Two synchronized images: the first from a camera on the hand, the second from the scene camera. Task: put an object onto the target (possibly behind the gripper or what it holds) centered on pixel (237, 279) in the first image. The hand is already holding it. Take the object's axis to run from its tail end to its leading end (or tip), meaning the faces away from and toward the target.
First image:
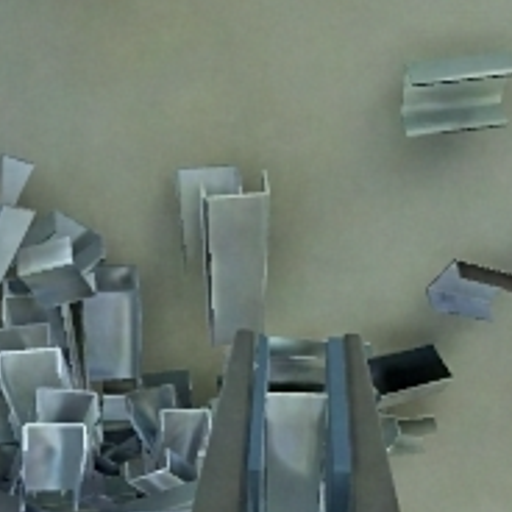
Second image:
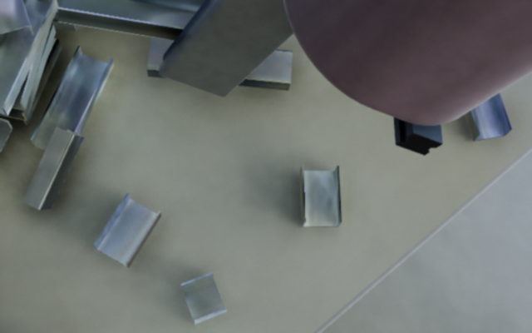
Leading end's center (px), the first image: (294, 466)
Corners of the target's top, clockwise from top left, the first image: (201, 198), (270, 194), (265, 342), (210, 347)
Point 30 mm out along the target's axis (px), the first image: (256, 401)
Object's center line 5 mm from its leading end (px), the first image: (293, 486)
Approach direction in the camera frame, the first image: [-0.18, -0.86, 0.48]
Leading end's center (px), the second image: (150, 20)
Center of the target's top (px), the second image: (220, 58)
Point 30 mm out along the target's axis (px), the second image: (224, 12)
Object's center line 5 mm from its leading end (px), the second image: (151, 9)
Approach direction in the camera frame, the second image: [-0.09, 0.33, 0.94]
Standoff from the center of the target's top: 34.4 mm
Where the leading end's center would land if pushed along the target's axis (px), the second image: (155, 73)
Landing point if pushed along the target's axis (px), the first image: (271, 334)

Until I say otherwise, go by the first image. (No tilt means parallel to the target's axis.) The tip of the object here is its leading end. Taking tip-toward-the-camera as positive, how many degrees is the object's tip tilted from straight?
-8 degrees

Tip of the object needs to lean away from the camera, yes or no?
No

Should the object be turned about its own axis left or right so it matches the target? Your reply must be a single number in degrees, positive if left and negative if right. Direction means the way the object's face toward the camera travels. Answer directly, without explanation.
-1

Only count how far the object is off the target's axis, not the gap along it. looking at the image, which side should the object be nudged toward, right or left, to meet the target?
left

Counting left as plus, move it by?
5.5 mm

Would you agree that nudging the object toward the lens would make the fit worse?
No

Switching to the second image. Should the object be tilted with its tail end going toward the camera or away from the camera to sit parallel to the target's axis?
Toward

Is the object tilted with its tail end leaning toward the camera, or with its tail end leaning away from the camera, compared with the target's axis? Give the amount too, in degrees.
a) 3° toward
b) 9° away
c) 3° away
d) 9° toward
b
